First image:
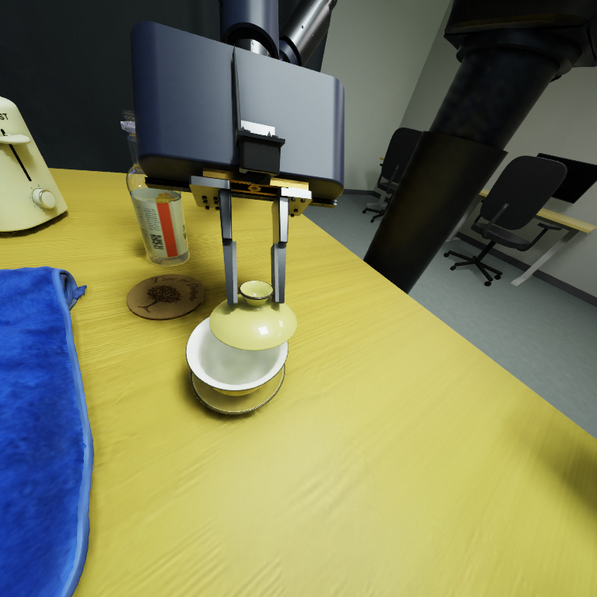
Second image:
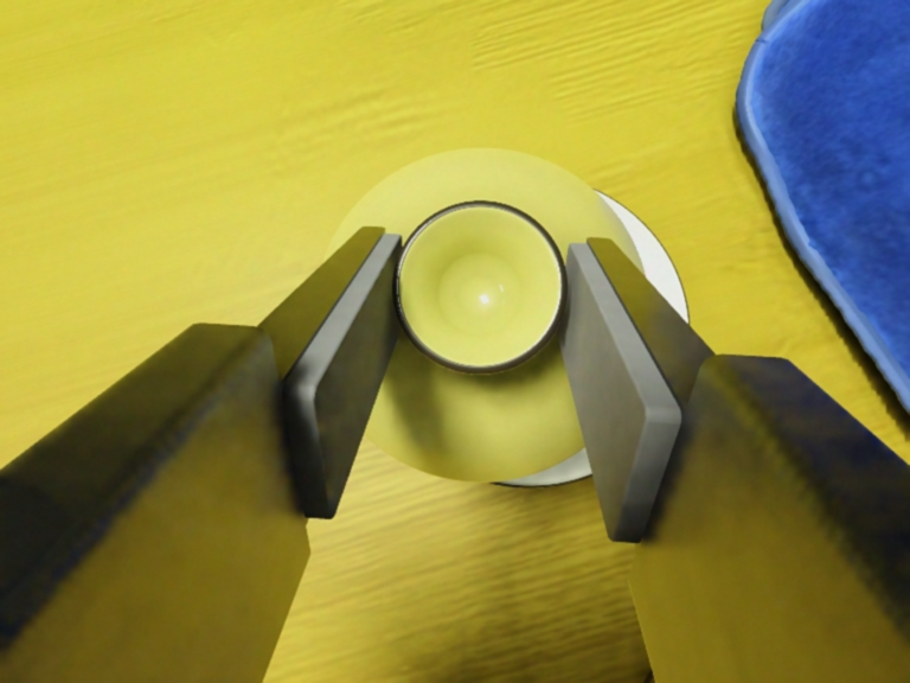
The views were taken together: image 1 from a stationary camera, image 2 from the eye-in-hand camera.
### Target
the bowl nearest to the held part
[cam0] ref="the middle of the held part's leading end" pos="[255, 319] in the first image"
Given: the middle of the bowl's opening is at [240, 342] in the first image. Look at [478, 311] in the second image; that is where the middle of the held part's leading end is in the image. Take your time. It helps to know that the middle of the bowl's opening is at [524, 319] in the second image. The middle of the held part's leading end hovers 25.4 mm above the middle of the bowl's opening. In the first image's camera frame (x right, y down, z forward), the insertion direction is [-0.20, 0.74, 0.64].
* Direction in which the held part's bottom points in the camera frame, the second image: [0.05, 0.07, 1.00]
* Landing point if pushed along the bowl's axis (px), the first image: [253, 337]
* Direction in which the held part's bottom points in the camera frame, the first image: [-0.15, 0.83, 0.53]
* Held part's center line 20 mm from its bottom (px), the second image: [479, 297]
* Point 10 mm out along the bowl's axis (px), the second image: [527, 309]
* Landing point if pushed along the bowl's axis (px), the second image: [479, 337]
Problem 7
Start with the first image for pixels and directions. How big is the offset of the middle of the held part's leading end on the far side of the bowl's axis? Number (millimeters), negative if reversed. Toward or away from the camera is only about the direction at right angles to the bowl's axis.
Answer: 7.1
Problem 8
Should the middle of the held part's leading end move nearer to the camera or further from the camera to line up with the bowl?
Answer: Nearer
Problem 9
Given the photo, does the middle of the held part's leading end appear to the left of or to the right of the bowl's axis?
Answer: Right
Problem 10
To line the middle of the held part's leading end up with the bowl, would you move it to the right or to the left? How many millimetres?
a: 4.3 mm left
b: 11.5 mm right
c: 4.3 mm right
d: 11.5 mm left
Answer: d
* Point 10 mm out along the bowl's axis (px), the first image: [240, 336]
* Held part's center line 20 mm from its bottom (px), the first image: [256, 300]
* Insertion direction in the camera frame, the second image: [0.06, 0.22, 0.97]
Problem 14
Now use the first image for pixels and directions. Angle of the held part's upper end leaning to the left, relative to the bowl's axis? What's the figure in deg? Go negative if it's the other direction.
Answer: 2
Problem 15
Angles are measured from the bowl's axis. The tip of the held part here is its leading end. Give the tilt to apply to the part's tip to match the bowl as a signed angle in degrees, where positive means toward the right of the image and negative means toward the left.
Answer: -2°
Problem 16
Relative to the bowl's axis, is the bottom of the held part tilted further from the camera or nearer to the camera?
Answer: Nearer
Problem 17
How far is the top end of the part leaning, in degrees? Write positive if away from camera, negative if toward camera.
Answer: +8°
